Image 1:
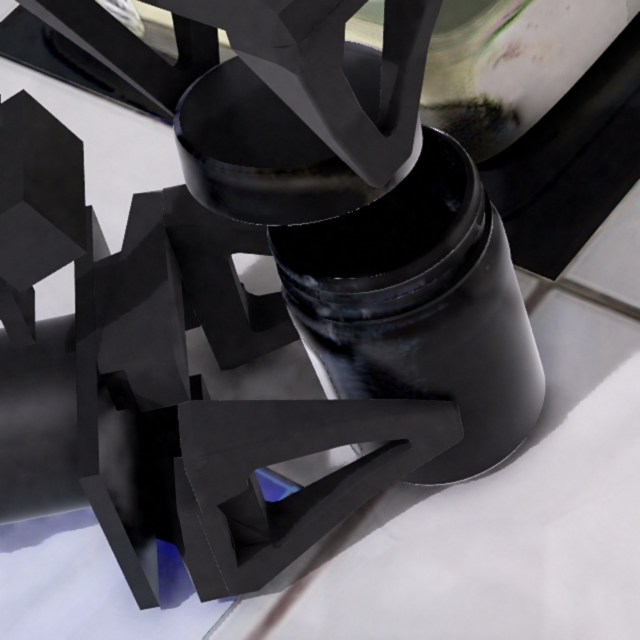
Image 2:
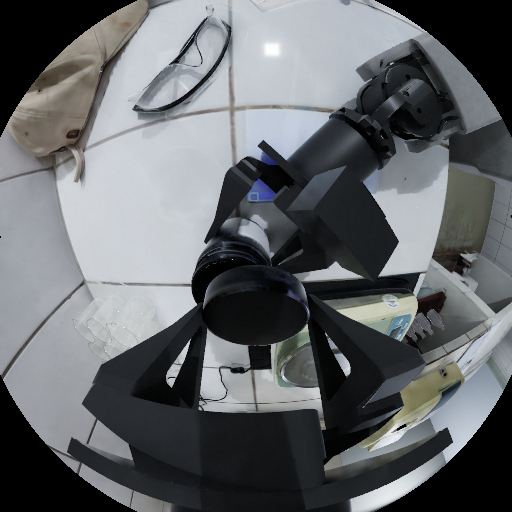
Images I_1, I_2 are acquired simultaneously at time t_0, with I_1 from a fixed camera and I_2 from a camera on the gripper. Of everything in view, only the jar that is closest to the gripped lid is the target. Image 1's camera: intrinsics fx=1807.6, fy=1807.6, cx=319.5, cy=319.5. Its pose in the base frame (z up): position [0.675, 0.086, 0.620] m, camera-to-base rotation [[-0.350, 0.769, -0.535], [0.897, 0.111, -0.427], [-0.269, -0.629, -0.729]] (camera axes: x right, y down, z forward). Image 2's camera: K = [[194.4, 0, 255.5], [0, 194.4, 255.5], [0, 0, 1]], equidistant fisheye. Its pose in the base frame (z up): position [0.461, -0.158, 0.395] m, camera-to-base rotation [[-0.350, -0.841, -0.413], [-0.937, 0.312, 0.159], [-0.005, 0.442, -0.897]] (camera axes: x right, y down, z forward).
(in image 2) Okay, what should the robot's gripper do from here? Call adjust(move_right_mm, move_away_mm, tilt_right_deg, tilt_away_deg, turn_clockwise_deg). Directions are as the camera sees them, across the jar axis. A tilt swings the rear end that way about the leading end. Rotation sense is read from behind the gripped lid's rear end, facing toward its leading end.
adjust(-17.7, 4.8, -3, -12, 0)
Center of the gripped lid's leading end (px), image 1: (302, 153)
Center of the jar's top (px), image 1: (368, 196)
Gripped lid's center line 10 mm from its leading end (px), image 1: (296, 121)
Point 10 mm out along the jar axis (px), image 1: (359, 170)
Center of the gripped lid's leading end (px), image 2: (255, 302)
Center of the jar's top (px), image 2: (230, 295)
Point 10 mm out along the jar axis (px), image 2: (228, 304)
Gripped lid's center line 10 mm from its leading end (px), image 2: (256, 314)
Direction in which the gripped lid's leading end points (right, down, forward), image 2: [-0.02, -0.62, 0.79]
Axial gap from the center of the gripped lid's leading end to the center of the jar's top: 10.8 mm
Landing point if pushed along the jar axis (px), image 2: (255, 292)
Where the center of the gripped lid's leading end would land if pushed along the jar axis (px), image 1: (313, 180)
